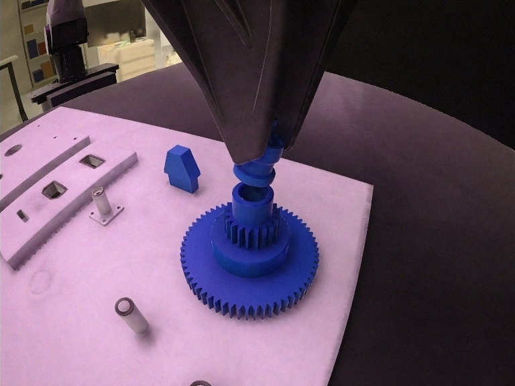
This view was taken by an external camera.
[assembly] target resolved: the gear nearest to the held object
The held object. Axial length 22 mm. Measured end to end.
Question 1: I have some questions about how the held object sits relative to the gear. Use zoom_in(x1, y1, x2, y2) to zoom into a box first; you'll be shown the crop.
zoom_in(190, 140, 290, 240)
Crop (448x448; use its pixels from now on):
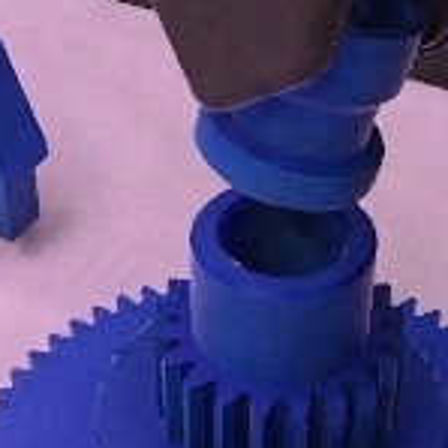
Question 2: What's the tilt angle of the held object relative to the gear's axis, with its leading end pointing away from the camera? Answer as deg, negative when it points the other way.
-3
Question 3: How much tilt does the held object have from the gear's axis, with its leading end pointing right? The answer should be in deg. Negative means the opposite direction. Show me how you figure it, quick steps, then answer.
Leading end at (283, 155)
10 mm back along its center line: (320, 45)
If it were straight, that would be at (288, 44)
The difference has a component of 32.2 px right
At about 13.82 px/mm, that's 32.2 / 13.82 = 2.3 mm
Its tail end leans asin(2.3 / 10) = 13° that way, so its leading end points left
Answer: -13
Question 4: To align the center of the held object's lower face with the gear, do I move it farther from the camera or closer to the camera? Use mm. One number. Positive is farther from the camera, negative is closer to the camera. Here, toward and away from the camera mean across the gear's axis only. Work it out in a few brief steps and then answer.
Leading end at (283, 155), gear at (284, 231)
Gap along the axis ≈ 7.2 mm
Pushed straight on, it lands at (281, 227)
Its miss has a component of 2.9 px farther from the camera
Scale that way ≈ 7.96 px/mm
Offset = 2.9 / 7.96 = 0.4 mm
Answer: -0.4
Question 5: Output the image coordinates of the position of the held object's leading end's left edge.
(192, 133)
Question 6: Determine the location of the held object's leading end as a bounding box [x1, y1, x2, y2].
[191, 103, 373, 215]
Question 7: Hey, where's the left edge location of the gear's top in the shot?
(188, 227)
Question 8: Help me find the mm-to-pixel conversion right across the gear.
12.4
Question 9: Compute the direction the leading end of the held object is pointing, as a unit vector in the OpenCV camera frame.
[-0.28, 0.77, 0.58]
